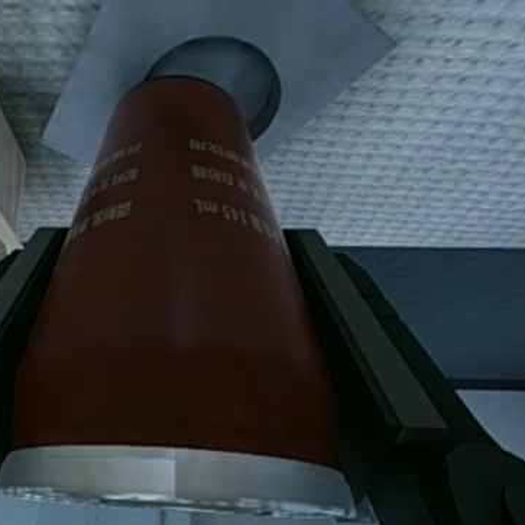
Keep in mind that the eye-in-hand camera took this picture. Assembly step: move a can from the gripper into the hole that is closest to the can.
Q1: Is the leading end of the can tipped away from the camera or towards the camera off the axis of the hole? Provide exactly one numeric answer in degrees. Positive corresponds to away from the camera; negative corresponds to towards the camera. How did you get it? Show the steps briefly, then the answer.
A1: If it were straight, the can would be seen about 38° from end-on
It's seen about 36° from end-on
Its rear end leans 38 - 36 = 2° towards the camera, so its leading end points away from the camera
So: +2
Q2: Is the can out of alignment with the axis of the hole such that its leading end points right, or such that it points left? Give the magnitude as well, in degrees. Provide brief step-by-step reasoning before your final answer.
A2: Leading end at (176, 136)
50 mm back along its center line: (174, 257)
If it were straight, that would be at (176, 260)
The difference has a component of 2.0 px left
At about 4.01 px/mm, that's 2.0 / 4.01 = 0.5 mm
Its rear end leans asin(0.5 / 50) = 1° that way, so its leading end points right
So: 1 degree right
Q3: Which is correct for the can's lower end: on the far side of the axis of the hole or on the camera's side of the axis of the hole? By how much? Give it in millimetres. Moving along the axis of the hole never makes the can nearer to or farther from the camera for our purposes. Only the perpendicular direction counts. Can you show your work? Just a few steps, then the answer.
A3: Leading end at (176, 136), hole at (208, 105)
Gap along the axis ≈ 13.7 mm
Pushed straight in, it lands at (175, 117)
Its miss has a component of 7.8 px away from the camera
Scale that way ≈ 2.01 px/mm
Offset = 7.8 / 2.01 = 3.9 mm
So: 3.9 mm to the far side
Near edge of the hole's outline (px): (205, 36)
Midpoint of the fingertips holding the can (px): (174, 265)
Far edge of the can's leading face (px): (182, 184)
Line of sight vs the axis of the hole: 33 degrees
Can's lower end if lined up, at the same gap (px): (212, 125)
